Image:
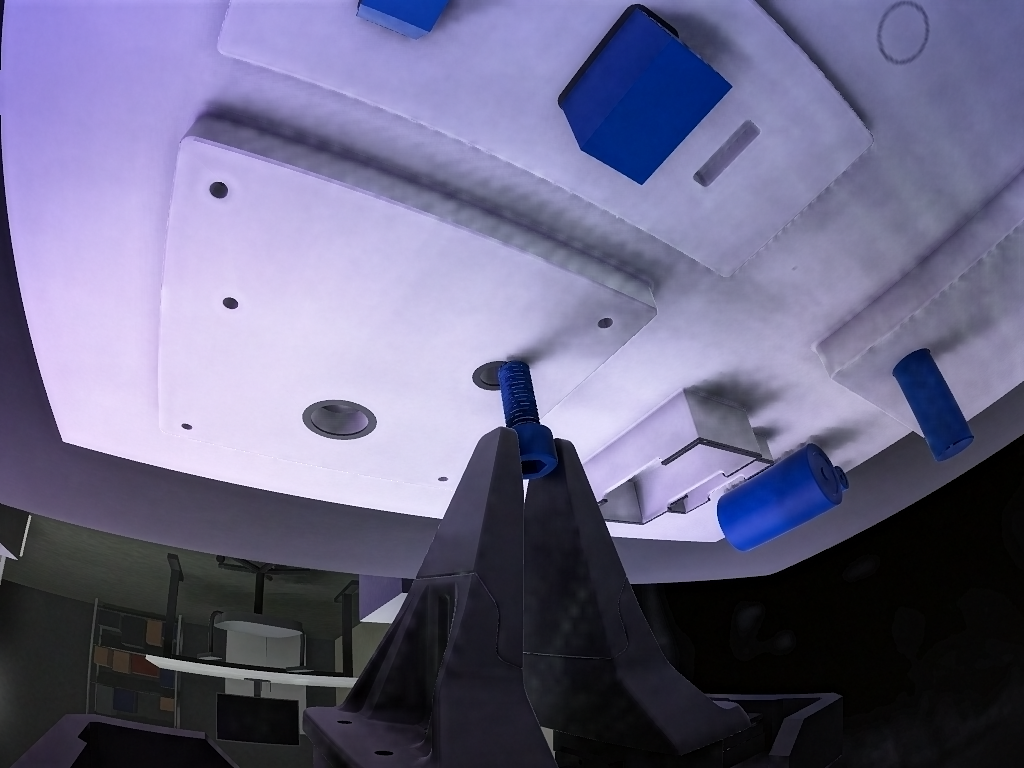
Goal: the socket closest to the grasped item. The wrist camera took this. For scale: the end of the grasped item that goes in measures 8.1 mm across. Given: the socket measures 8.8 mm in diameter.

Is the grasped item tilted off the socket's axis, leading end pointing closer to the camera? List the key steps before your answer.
Leading end at [513, 369]
20 mm back along its center line: [525, 436]
If it were straight, that would be at [522, 437]
The difference has a component of 1.2 px closer to the camera
At about 2.09 px/mm, that's 1.2 / 2.09 = 0.6 mm
Its rear end leans asin(0.6 / 20) = 2° that way, so its leading end points farther from the camera
So: No
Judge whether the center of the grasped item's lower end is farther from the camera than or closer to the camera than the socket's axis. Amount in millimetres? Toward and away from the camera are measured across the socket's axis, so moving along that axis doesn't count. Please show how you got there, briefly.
Leading end at [513, 369], socket at [496, 376]
Gap along the axis ≈ 1.6 mm
Pushed straight in, it lands at [512, 364]
Its miss has a component of 9.9 px closer to the camera
Scale that way ≈ 2.3 px/mm
Offset = 9.9 / 2.3 = 4.3 mm
So: 4.3 mm closer
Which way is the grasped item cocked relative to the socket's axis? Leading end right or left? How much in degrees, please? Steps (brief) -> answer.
Leading end at [513, 369]
20 mm back along its center line: [525, 436]
If it were straight, that would be at [522, 437]
The difference has a component of 2.7 px right
At about 4.29 px/mm, that's 2.7 / 4.29 = 0.6 mm
Its rear end leans asin(0.6 / 20) = 2° that way, so its leading end points left
So: 2° left
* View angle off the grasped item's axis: 52°
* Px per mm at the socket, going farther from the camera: 2.2
